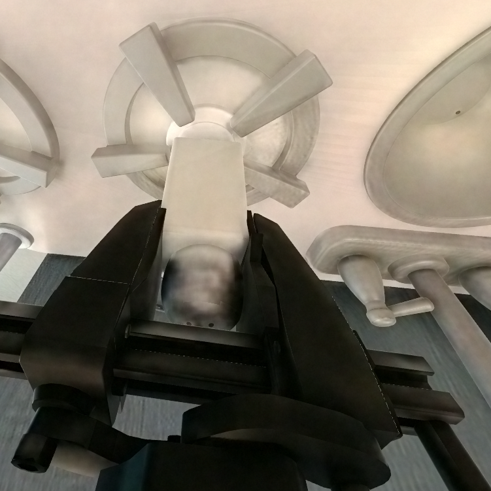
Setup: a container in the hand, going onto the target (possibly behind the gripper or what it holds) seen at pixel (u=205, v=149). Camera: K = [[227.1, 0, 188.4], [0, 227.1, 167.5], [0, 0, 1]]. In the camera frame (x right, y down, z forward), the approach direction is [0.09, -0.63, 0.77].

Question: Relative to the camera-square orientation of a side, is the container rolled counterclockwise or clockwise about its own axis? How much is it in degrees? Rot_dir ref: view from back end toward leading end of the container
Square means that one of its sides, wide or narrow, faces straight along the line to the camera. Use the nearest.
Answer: clockwise, 3°
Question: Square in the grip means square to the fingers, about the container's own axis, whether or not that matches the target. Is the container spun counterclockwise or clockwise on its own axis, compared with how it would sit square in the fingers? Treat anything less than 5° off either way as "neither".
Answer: neither
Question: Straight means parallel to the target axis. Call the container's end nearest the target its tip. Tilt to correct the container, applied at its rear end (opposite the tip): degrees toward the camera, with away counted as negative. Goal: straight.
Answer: -4°
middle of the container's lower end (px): (204, 167)
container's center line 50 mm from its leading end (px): (200, 245)
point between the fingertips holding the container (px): (201, 231)
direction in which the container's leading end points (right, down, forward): [0.09, -0.58, 0.81]
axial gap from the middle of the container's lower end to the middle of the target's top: 18.2 mm
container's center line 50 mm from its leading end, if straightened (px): (199, 250)
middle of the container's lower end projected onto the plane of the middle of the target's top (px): (205, 148)
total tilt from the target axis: 4°
